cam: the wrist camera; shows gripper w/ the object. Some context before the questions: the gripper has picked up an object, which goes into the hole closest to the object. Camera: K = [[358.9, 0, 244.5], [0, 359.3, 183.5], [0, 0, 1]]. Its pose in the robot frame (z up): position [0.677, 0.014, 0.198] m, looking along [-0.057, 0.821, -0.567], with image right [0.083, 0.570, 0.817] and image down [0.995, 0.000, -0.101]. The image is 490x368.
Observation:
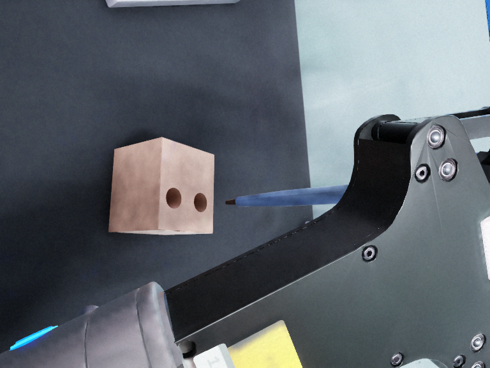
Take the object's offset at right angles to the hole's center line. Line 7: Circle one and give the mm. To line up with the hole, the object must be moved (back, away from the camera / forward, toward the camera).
Forward, toward the camera, 2.4 mm
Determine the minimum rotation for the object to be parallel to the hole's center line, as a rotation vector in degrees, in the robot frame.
[-1, -1, 0]
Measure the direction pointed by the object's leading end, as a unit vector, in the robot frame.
[-0.01, 0.01, -1.00]
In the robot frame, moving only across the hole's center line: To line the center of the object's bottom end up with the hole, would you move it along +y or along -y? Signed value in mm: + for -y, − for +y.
+2.4
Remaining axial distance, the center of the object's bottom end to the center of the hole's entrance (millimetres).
18.9 mm
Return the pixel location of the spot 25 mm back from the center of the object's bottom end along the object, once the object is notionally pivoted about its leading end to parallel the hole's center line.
x=261, y=199
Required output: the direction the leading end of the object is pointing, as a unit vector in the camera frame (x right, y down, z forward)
[-0.81, 0.09, 0.58]
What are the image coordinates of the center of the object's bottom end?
x=226, y=202
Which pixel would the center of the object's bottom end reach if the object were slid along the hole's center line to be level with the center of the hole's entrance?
x=203, y=204
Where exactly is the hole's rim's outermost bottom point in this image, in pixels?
x=201, y=212
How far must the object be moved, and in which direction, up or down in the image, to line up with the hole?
1.6 mm up
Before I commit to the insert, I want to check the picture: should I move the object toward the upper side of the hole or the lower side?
Move it toward the upper side in the picture.
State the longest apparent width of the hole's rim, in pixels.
19 px
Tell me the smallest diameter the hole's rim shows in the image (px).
13 px
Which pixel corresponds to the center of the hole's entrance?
x=200, y=202
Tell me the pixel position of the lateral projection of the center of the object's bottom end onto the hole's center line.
x=224, y=200
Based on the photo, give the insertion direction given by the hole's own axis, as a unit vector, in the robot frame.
[0.00, 0.00, -1.00]
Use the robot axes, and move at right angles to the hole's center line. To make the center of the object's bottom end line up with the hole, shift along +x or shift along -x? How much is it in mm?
-x, 1.5 mm
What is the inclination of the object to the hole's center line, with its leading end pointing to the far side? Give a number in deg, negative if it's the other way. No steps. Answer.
+1
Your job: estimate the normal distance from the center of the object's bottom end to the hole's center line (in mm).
2.8 mm
